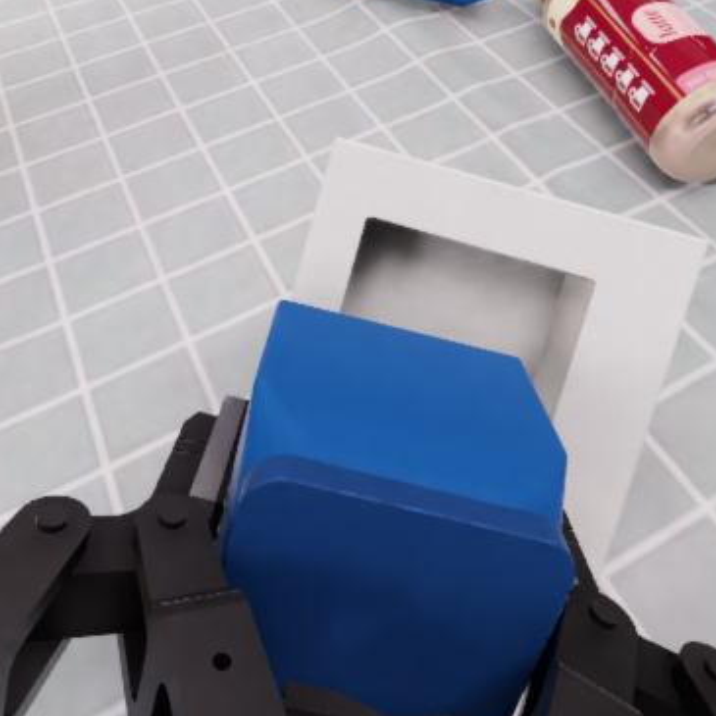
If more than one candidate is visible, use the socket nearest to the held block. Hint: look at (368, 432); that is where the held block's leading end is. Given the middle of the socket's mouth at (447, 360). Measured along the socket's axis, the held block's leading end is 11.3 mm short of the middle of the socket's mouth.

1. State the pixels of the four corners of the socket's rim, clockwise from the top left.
(366, 215), (597, 280), (527, 502), (303, 438)
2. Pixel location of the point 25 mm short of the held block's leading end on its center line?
(370, 499)
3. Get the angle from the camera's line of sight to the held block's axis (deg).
34
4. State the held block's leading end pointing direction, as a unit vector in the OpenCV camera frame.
[0.04, -0.30, 0.95]
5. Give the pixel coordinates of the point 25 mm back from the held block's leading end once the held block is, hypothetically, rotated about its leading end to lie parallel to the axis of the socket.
(371, 474)
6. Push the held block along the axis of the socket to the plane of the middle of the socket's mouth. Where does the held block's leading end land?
(367, 417)
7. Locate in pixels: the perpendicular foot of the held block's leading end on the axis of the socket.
(454, 371)
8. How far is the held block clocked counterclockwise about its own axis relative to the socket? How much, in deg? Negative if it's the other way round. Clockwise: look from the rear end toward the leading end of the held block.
1
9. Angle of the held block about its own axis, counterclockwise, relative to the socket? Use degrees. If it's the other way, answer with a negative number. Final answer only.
1
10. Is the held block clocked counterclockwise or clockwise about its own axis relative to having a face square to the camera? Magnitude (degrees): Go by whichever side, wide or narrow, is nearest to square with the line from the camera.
16° clockwise
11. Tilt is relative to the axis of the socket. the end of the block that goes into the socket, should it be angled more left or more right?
left
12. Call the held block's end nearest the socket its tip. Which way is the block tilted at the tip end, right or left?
Right
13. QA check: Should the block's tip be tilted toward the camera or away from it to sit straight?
The tip should be tilted 13° away from the camera.
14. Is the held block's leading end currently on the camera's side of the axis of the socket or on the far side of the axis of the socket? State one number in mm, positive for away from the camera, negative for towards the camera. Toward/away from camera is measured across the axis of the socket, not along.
10
